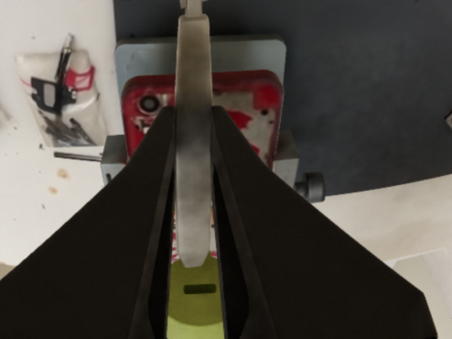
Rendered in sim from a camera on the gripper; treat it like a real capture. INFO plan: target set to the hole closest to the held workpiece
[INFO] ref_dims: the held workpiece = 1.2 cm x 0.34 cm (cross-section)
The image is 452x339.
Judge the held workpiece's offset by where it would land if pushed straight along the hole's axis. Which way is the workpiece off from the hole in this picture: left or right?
left
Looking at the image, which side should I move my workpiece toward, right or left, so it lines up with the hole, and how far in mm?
Right, 2.6 mm
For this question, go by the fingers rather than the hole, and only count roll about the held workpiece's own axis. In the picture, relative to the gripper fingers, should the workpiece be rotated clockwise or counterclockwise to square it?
It should be rotated clockwise.
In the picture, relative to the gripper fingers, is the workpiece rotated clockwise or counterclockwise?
It's rotated counterclockwise.
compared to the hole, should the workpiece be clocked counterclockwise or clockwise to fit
clockwise
